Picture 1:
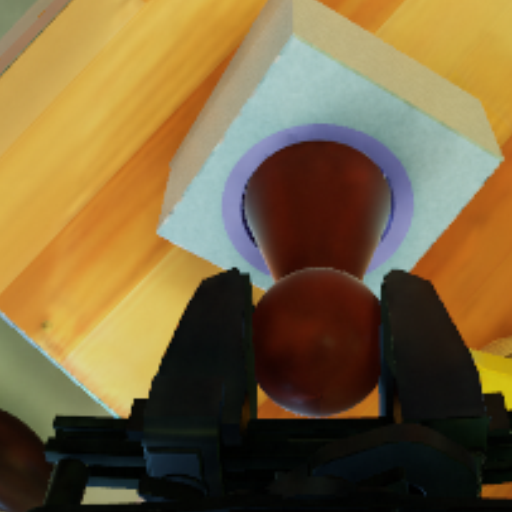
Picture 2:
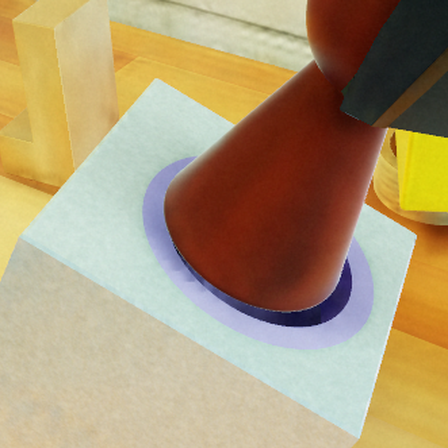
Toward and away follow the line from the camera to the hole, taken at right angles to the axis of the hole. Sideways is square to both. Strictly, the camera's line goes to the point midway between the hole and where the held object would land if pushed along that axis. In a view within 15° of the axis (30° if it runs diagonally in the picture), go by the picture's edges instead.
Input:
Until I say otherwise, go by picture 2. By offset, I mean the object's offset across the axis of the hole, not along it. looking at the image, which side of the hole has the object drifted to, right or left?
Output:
left
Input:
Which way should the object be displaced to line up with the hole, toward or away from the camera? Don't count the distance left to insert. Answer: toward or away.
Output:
away
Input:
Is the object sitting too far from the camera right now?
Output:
No
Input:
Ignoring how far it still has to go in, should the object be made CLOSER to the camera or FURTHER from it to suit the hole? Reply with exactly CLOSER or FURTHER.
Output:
FURTHER
